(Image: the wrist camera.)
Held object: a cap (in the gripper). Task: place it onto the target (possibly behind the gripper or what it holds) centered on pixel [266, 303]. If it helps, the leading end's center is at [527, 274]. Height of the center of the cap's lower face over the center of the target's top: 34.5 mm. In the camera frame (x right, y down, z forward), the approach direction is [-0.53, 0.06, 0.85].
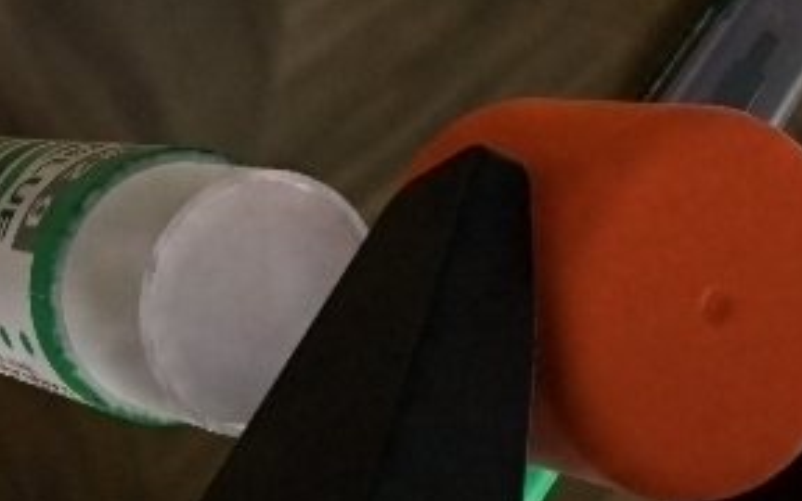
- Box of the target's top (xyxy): [139, 170, 384, 438]
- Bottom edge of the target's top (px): [240, 439]
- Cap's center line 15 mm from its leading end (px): [643, 293]
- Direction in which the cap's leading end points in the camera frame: [-0.53, 0.05, 0.85]
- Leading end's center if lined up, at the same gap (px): [465, 343]
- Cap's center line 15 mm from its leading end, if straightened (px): [644, 291]
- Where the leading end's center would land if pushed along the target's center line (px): [321, 246]
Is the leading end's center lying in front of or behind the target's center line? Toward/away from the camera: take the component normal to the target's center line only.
Behind
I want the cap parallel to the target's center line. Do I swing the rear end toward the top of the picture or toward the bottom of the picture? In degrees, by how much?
Up, 1°
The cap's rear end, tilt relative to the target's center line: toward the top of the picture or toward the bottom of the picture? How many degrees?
Down, 1°
